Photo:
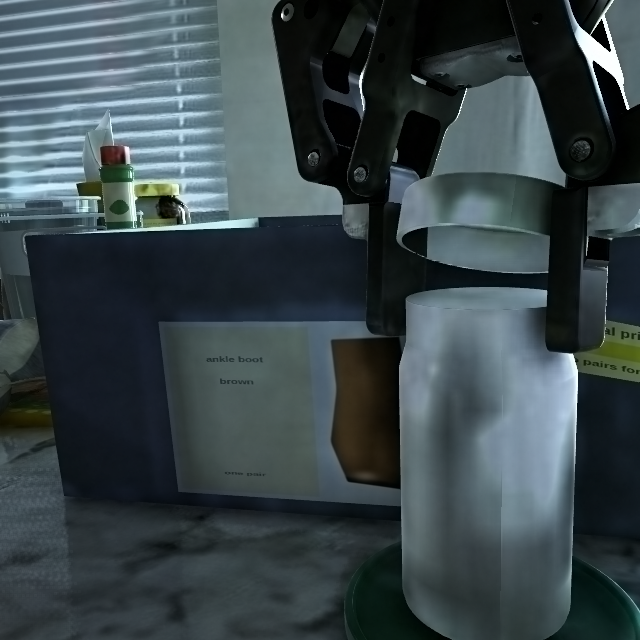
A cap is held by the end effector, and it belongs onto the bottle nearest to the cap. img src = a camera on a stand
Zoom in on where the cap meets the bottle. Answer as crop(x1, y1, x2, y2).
crop(320, 90, 630, 400)
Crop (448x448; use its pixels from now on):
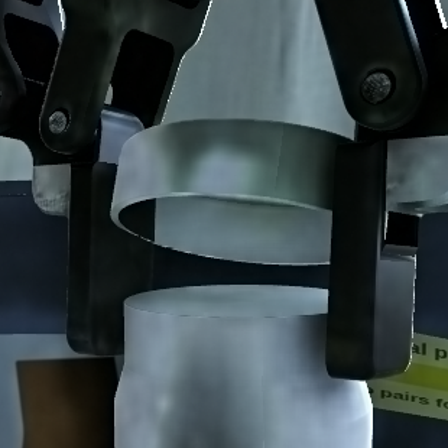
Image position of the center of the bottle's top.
[239, 299]
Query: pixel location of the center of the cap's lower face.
[242, 233]
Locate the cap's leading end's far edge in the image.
[236, 261]
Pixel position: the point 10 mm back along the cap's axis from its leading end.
[249, 181]
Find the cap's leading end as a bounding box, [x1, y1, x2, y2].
[110, 192, 383, 265]
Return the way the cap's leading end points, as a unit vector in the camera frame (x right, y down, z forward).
[-0.17, 0.98, -0.11]
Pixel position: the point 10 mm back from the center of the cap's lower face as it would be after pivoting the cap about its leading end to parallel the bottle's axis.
[242, 178]
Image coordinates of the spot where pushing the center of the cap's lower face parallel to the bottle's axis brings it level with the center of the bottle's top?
[241, 298]
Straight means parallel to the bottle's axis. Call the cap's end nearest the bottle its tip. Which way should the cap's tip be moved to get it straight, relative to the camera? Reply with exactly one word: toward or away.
away
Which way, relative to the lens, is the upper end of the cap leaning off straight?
Away from the lens
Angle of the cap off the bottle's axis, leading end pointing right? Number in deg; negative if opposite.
-7
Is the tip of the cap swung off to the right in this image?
No.
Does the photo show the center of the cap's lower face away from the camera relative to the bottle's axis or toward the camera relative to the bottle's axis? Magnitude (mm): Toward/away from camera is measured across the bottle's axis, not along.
0 mm
